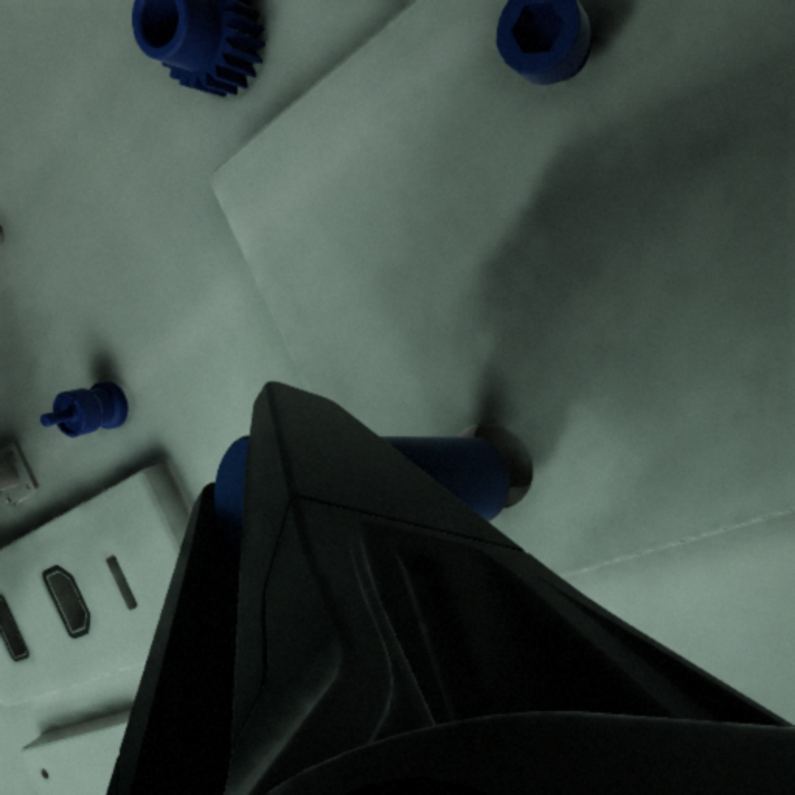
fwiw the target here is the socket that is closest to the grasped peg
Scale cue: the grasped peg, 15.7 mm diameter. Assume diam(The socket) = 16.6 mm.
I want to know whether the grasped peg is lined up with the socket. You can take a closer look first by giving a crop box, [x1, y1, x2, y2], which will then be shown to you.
[400, 400, 560, 560]
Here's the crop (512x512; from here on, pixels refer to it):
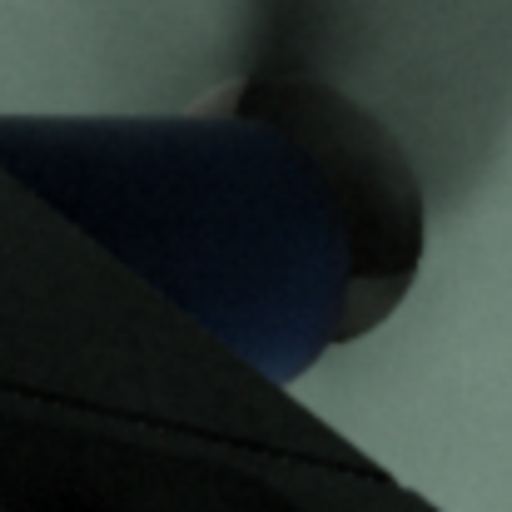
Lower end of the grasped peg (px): [237, 255]
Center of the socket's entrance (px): [284, 213]
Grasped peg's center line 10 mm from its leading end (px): [125, 263]
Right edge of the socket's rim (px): [423, 233]
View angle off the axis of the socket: 25.6°
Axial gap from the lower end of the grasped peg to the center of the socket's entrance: 8 mm
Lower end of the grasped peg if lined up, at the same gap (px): [238, 252]
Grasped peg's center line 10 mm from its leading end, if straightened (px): [171, 312]
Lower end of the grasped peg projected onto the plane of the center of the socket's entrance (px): [284, 215]

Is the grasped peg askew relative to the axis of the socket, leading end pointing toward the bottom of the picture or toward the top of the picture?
Down

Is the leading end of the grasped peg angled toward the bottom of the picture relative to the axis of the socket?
Yes

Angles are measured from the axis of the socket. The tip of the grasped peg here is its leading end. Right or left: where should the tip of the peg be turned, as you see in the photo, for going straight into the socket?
left

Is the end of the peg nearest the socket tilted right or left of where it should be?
right
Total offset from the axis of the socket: 0 mm
